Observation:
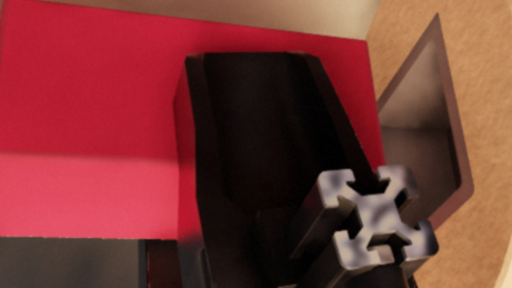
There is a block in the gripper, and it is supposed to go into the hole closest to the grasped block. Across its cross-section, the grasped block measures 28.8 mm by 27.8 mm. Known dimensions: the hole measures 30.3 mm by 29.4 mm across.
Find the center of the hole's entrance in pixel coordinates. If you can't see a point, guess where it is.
(410, 150)
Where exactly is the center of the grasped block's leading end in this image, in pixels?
(351, 145)
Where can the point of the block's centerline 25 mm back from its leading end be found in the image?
(218, 136)
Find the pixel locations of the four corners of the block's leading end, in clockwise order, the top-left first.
(369, 39), (392, 176), (334, 244), (319, 121)
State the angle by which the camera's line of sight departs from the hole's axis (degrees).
65
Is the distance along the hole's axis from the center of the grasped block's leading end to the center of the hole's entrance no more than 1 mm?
no
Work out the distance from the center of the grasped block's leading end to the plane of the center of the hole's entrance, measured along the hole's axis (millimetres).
8.8
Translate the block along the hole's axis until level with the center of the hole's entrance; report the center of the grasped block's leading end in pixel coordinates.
(394, 149)
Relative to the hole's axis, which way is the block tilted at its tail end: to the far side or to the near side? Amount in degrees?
1 degree to the near side
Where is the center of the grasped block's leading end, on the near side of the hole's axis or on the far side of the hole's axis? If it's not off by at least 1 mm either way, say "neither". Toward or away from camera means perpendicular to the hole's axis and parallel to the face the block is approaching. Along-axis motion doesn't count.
far side
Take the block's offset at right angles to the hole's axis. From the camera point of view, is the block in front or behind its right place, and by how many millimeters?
Behind, 7.3 mm
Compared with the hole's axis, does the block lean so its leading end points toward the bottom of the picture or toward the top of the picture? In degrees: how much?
1 degree up
